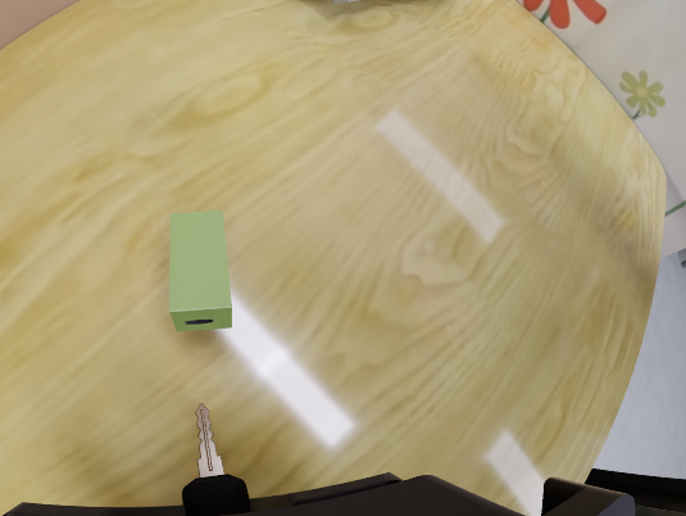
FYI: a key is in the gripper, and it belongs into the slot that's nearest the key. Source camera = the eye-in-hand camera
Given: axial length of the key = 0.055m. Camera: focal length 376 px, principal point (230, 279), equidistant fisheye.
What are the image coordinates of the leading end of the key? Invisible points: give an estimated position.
(201, 403)
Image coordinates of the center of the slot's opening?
(199, 321)
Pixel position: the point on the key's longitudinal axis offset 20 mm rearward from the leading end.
(209, 462)
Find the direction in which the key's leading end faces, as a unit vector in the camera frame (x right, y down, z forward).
[-0.16, -0.85, 0.50]
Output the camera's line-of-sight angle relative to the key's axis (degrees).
78
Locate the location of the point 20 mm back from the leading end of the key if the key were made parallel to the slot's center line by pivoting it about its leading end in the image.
(204, 462)
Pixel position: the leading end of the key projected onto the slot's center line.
(203, 402)
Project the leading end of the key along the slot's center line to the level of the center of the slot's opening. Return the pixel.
(197, 324)
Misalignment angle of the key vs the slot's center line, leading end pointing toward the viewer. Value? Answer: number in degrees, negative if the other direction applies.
2
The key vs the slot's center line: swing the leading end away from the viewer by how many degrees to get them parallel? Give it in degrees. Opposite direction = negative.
2
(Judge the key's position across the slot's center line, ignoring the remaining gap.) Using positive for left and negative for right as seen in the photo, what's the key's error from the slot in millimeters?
+1 mm
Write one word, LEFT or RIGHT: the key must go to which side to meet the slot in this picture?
RIGHT
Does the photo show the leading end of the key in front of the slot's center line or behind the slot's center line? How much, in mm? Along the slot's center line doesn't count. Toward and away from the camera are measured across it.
2 mm behind
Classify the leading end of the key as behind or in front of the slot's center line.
Behind
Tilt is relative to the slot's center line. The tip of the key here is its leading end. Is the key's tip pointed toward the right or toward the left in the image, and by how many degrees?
Toward the left, 5°
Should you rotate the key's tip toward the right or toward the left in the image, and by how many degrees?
Toward the right, 5°
